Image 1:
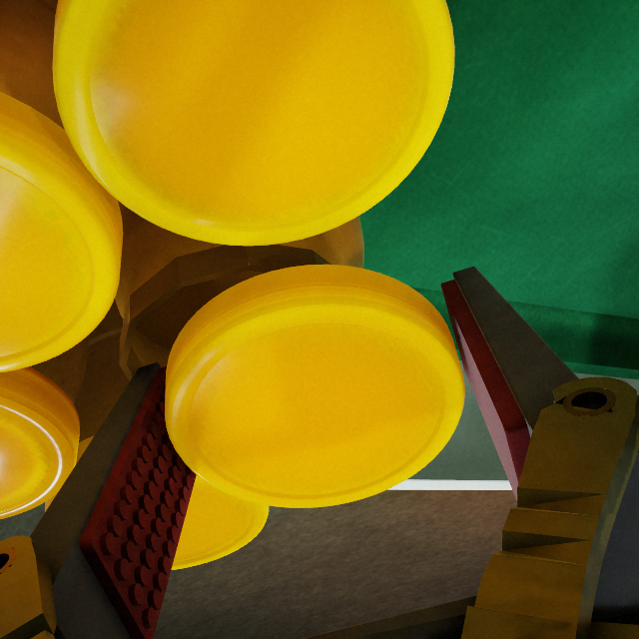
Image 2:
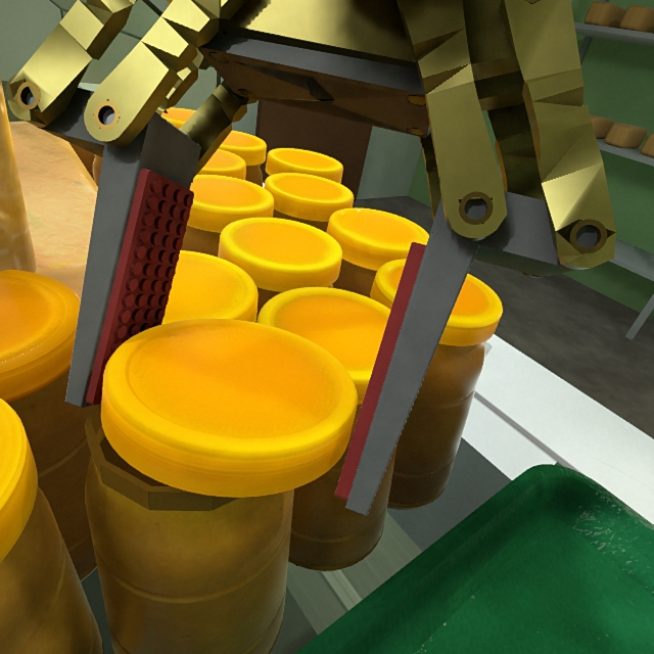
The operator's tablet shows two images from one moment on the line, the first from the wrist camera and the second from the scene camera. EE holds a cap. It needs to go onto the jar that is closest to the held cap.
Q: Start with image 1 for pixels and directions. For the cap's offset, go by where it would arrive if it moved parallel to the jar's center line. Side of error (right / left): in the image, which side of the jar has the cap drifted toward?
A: Right
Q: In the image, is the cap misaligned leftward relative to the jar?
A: No
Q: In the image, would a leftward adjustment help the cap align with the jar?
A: Yes
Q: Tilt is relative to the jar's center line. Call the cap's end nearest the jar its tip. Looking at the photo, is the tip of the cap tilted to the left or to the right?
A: To the right.
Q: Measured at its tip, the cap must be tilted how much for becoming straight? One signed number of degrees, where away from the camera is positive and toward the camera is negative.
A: -9°
